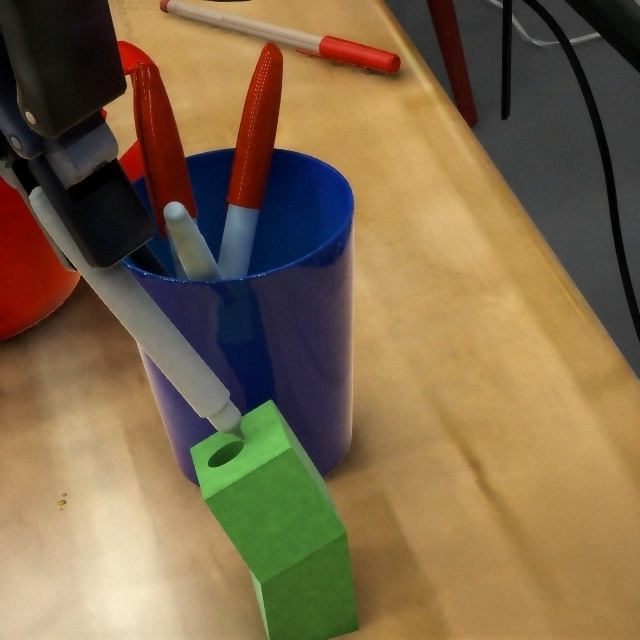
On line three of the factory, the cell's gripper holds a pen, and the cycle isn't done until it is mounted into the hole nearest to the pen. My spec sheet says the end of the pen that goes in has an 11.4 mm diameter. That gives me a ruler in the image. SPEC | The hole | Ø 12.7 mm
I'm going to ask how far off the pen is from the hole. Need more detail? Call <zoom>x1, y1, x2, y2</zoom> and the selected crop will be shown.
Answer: <zoom>130, 340, 330, 540</zoom>
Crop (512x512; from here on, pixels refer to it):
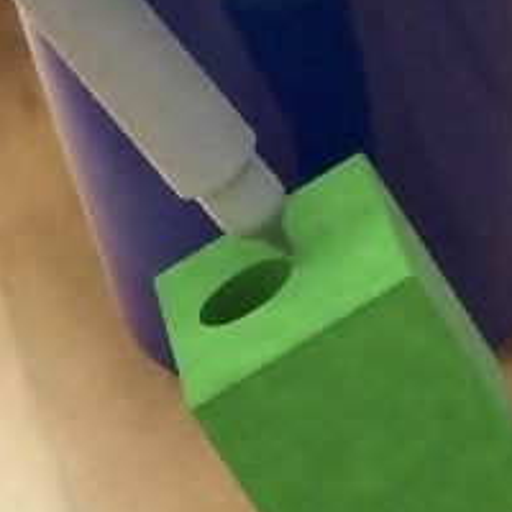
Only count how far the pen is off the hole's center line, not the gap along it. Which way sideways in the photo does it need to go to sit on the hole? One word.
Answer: left
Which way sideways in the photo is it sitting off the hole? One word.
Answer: right
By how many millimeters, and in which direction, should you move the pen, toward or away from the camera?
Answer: 2 mm toward the camera
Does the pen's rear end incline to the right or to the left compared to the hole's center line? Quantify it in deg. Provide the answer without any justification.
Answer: left, 6°
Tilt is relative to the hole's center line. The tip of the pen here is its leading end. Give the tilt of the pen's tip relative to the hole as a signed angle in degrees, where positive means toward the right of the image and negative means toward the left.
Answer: +6°
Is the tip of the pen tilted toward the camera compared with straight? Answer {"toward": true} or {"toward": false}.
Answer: {"toward": false}
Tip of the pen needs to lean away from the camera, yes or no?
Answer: No
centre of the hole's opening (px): [245, 292]
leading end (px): [291, 254]
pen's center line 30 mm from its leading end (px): [140, 71]
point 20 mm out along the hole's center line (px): [156, 157]
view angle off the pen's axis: 65°
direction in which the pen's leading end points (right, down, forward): [0.56, 0.72, 0.40]
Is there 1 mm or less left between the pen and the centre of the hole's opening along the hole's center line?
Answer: yes
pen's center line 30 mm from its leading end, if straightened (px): [158, 51]
